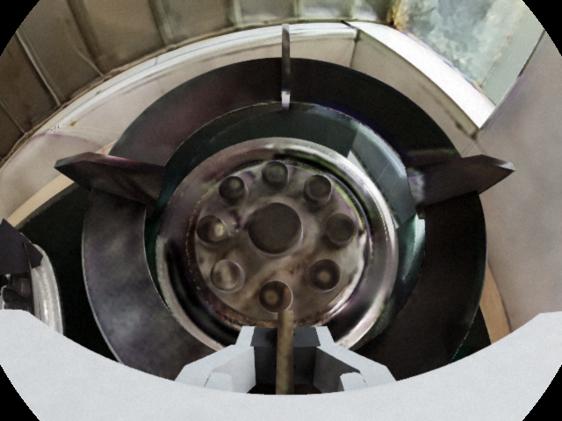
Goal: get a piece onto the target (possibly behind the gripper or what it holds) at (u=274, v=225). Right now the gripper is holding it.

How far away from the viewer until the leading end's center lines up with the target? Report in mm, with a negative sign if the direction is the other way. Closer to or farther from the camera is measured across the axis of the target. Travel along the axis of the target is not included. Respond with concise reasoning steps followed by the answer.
Leading end at [285, 216], target at [274, 225]
Gap along the axis ≈ 24.0 mm
Pushed straight on, it lands at [284, 228]
Its miss has a component of 3.7 px toward the viewer
Scale that way ≈ 1.24 px/mm
Offset = 3.7 / 1.24 = 3.0 mm
So: 3.0
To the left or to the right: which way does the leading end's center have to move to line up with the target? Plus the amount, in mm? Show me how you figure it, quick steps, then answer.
Leading end at [285, 216], target at [274, 225]
Gap along the axis ≈ 24.0 mm
Pushed straight on, it lands at [284, 228]
Its miss has a component of 9.9 px to the right
Scale that way ≈ 1.33 px/mm
Offset = 9.9 / 1.33 = 7.4 mm
So: left, 7.4 mm
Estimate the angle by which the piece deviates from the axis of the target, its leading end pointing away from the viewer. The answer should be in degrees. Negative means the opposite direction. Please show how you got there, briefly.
If it were straight, the piece would be seen about 23° from end-on
It's seen about 23° from end-on
Its top leans 23 - 23 = 0°
So: 0
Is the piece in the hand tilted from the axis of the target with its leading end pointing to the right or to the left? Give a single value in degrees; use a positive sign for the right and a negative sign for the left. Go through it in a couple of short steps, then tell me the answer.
Leading end at [285, 216]
50 mm back along its center line: [286, 173]
If it were straight, that would be at [286, 172]
The difference has a component of 0.9 px to the left
At about 2.22 px/mm, that's 0.9 / 2.22 = 0.4 mm
Its top leans asin(0.4 / 50) = 0° that way
So: 0
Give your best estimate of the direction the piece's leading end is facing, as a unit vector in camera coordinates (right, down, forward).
[0.01, 0.41, 0.91]
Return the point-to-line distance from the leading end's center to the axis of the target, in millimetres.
8.1 mm
